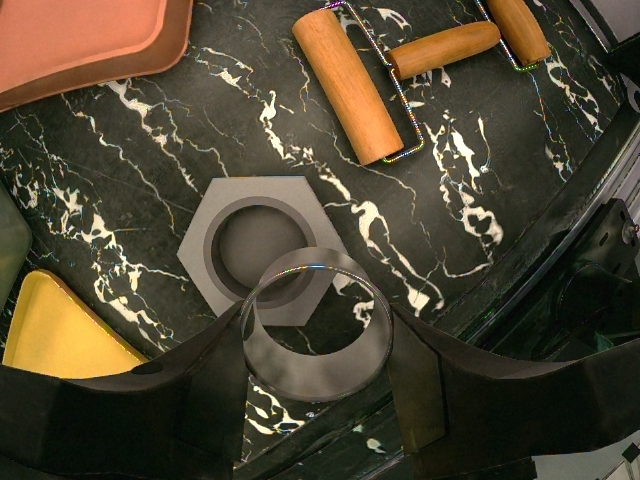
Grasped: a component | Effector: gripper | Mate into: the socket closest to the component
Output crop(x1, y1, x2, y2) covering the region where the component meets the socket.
crop(140, 90, 460, 410)
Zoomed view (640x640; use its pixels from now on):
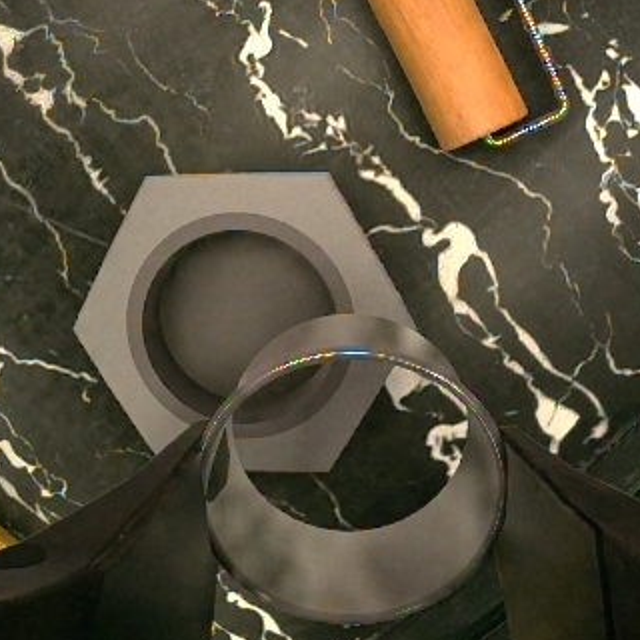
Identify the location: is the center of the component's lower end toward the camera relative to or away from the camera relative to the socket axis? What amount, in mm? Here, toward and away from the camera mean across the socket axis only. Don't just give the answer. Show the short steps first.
Leading end at [350, 430], socket at [237, 330]
Gap along the axis ≈ 43.3 mm
Pushed straight in, it lands at [347, 376]
Its miss has a component of 17.6 px away from the camera
Scale that way ≈ 3.24 px/mm
Offset = 17.6 / 3.24 = 5.4 mm
Answer: Away, 5.4 mm
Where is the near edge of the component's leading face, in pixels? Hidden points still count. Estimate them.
[382, 317]
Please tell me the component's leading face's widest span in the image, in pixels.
238 px
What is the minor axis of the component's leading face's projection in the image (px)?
217 px
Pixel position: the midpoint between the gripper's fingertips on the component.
[348, 416]
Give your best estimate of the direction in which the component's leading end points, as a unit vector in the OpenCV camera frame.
[-0.03, -0.21, 0.98]
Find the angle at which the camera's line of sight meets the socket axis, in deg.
16°
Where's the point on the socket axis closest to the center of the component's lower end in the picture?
[210, 373]
